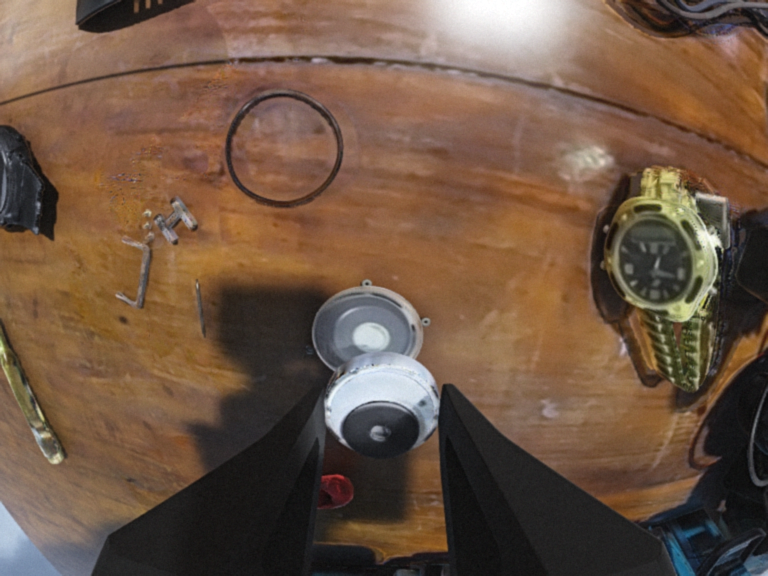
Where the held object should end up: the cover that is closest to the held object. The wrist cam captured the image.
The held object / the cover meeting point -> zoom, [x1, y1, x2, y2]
[290, 240, 540, 490]
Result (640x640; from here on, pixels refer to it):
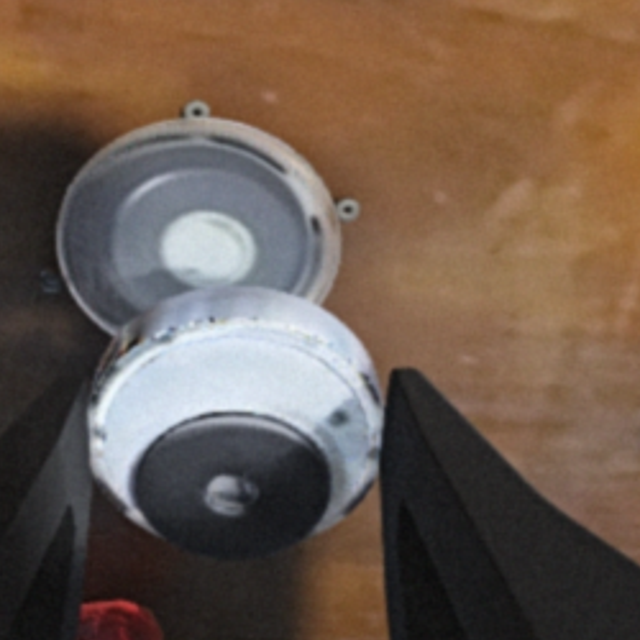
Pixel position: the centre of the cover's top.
(205, 258)
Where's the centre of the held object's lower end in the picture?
(236, 410)
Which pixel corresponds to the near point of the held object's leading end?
(246, 285)
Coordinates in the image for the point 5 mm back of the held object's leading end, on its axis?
(235, 435)
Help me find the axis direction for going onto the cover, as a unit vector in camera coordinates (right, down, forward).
[0.02, -0.37, 0.93]
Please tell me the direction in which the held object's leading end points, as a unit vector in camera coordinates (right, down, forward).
[0.00, -0.34, 0.94]
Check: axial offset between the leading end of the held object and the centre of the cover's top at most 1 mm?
No
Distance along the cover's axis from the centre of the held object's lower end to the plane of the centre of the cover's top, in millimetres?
32.6 mm
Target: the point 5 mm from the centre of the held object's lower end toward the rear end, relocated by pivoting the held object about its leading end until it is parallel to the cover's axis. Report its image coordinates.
(235, 436)
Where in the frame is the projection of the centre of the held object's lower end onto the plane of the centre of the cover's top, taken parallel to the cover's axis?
(241, 274)
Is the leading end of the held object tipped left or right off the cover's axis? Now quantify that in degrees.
0.8 deg left
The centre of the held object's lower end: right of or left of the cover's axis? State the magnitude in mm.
5.5 mm right
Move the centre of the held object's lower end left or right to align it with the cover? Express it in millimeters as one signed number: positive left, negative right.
5.5
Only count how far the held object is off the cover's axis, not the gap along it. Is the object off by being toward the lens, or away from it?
Away from the lens, 2.3 mm.
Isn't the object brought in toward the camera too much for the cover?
No
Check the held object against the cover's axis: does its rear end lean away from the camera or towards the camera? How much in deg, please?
2.1 deg towards
